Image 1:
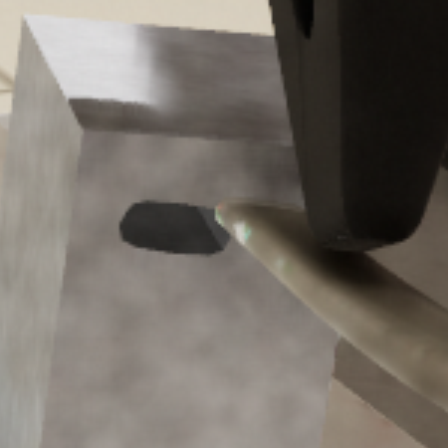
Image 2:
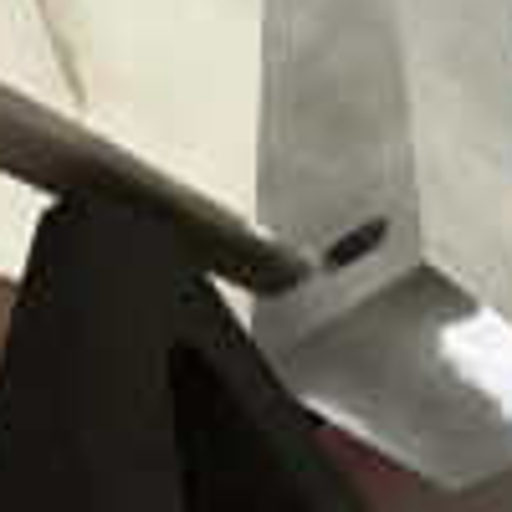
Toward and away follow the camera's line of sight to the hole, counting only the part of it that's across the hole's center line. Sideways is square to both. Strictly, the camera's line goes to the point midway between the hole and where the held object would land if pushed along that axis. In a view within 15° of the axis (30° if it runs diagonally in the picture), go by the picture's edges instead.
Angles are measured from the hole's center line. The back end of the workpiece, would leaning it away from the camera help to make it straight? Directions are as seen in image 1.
Yes
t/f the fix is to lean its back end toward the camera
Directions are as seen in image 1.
false
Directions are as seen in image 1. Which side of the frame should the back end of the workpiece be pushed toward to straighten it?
Left
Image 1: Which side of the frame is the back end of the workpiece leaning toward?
Right
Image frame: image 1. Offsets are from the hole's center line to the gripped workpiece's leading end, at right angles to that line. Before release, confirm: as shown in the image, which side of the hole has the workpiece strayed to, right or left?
Right
